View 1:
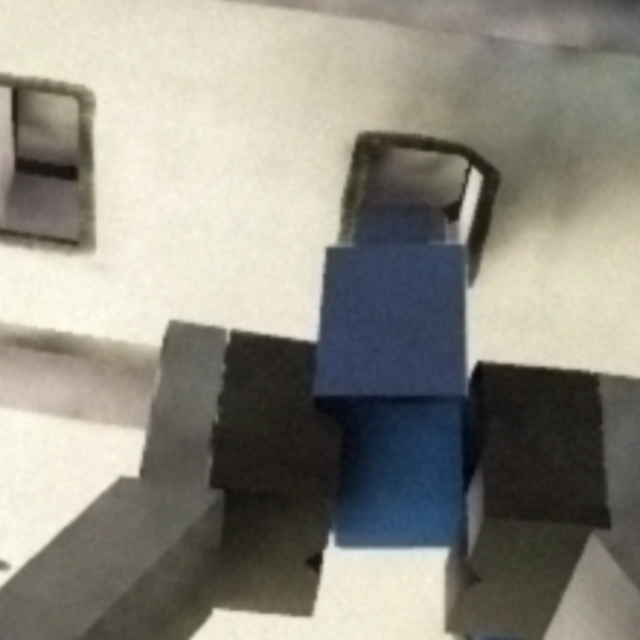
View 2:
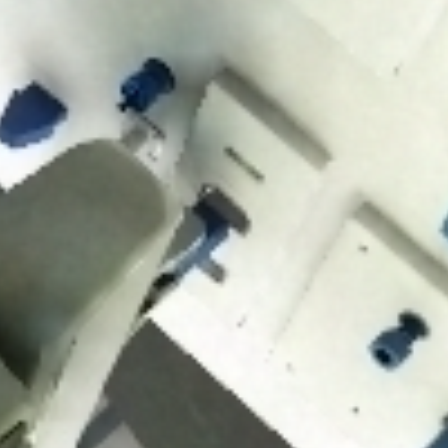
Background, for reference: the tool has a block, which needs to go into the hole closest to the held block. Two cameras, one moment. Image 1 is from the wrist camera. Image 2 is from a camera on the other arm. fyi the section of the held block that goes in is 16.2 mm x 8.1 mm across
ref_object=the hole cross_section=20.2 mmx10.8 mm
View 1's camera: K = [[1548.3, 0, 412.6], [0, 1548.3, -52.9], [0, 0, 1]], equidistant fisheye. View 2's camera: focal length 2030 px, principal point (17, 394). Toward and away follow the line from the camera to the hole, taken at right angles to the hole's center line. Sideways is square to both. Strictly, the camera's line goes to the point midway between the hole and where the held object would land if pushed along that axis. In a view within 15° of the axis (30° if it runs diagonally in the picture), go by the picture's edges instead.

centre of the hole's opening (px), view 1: (414, 225)
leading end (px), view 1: (405, 267)
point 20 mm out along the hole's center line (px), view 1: (404, 394)
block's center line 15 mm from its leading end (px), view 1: (400, 392)
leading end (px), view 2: (213, 218)
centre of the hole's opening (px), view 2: (225, 209)
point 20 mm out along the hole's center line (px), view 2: (189, 241)
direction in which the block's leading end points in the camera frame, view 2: [0.71, -0.56, 0.42]
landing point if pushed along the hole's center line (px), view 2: (223, 208)
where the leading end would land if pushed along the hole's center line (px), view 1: (408, 220)

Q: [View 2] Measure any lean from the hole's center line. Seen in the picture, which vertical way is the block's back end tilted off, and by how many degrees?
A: Up, 3°

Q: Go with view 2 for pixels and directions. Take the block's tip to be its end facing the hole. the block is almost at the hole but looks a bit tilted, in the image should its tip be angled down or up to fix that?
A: its tip should be angled up.

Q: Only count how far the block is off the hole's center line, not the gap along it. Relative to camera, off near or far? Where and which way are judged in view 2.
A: Far

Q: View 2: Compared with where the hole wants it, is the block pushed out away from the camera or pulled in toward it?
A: Pushed out

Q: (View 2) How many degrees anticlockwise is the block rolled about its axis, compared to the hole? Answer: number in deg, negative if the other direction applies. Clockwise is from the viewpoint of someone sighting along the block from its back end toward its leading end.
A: 11

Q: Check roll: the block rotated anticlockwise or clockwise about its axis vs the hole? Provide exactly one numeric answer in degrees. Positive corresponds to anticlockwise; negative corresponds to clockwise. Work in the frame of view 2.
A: 11
